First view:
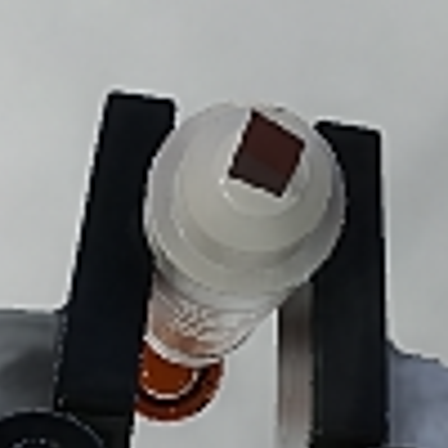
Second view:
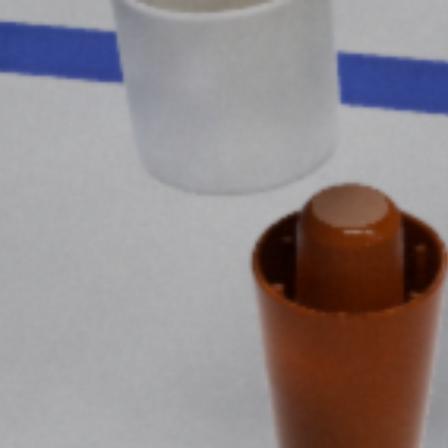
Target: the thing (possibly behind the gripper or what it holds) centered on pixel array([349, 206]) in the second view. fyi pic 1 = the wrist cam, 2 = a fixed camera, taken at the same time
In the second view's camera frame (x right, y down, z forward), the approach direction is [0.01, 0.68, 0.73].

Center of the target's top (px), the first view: [166, 365]
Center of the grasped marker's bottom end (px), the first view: [193, 306]
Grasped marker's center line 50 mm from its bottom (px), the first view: [215, 263]
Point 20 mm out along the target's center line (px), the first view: [165, 364]
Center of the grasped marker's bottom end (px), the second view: [238, 140]
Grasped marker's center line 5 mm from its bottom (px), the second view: [232, 88]
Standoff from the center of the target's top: 5.7 mm
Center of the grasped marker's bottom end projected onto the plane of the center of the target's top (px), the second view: [241, 196]
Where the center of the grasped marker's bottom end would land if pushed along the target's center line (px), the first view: [193, 308]
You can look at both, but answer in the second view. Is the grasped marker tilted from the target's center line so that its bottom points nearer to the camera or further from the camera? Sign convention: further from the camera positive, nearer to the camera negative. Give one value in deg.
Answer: -1
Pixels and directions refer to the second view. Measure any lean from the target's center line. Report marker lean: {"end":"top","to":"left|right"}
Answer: {"end":"top","to":"left"}
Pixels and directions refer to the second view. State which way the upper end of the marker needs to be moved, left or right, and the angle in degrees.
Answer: Right, 3 degrees
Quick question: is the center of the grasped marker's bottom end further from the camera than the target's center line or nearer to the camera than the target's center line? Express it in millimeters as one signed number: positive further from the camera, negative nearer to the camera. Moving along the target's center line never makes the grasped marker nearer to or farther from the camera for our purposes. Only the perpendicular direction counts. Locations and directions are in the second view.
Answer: 1.9
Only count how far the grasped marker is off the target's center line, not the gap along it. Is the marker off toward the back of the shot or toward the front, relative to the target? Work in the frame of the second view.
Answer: Toward the back
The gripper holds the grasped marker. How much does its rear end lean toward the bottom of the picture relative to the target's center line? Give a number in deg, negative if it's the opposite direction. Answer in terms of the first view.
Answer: -3
